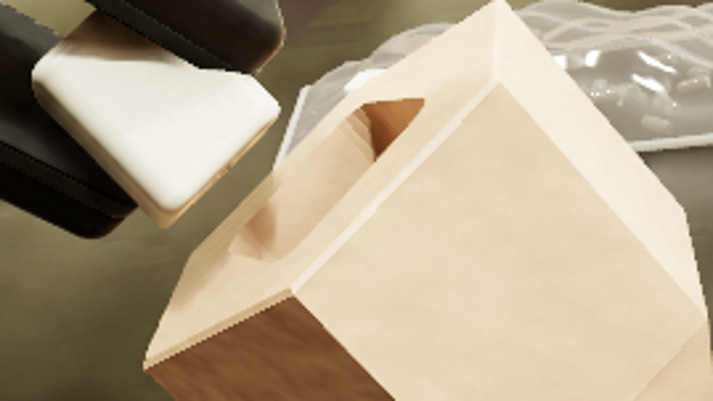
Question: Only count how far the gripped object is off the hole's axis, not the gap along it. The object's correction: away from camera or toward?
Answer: Toward the camera.

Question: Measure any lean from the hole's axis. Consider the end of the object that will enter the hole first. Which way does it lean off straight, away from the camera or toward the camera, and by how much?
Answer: Toward the camera, 10°

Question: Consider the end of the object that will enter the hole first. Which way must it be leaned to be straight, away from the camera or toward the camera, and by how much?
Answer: Away from the camera, 10°

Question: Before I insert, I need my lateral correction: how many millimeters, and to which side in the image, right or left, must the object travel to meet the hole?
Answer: 6.3 mm, right

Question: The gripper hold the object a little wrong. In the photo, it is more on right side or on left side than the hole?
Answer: Left side
